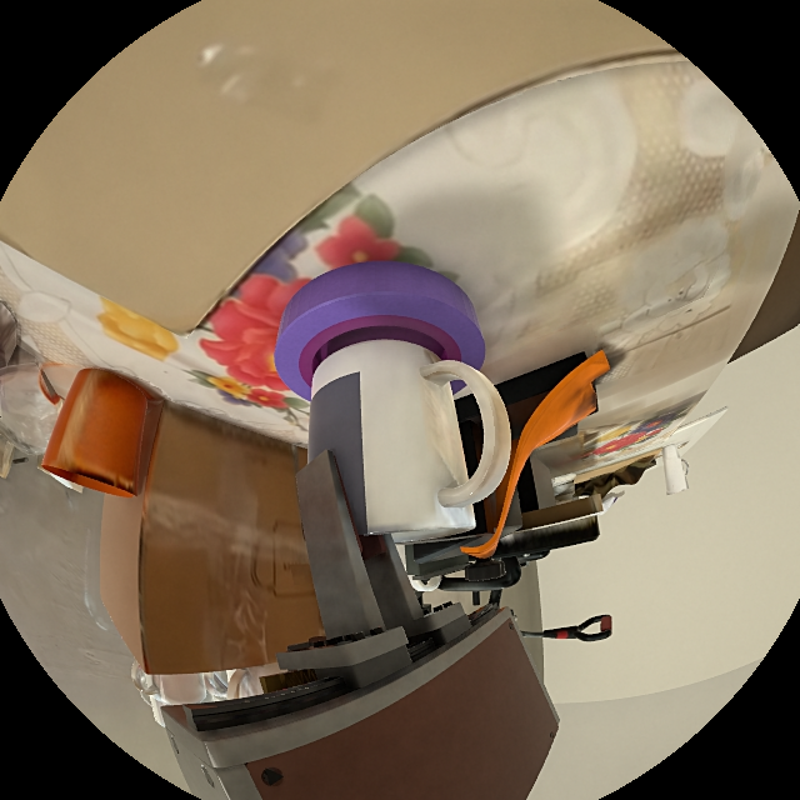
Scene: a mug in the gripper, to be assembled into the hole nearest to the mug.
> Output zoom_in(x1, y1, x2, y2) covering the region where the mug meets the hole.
zoom_in(210, 280, 530, 600)
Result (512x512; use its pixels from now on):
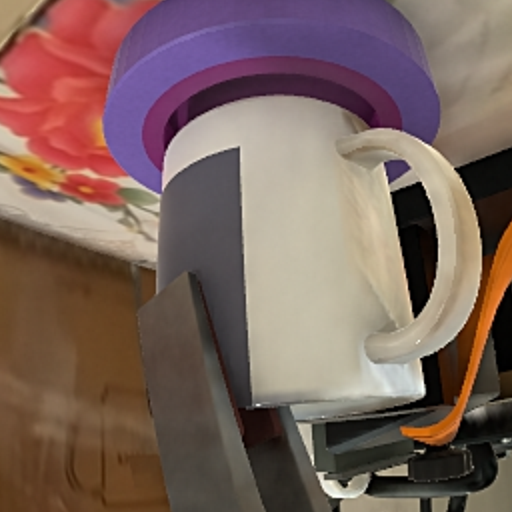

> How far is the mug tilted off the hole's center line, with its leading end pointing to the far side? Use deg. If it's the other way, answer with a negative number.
2.2

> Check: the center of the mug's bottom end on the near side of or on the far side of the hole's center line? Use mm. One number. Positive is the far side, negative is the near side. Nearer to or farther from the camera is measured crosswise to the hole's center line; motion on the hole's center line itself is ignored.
3.8
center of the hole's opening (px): [272, 145]
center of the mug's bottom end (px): [272, 157]
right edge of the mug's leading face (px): [369, 151]
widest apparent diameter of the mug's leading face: 199 px
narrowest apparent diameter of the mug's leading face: 112 px
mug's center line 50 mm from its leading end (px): [281, 283]
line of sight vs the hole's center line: 57.3°
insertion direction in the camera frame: [-0.07, -0.89, 0.46]
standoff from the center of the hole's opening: 3.1 mm
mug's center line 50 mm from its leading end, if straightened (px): [278, 285]
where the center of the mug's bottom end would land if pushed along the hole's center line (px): [271, 150]
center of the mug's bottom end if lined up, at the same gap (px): [273, 152]
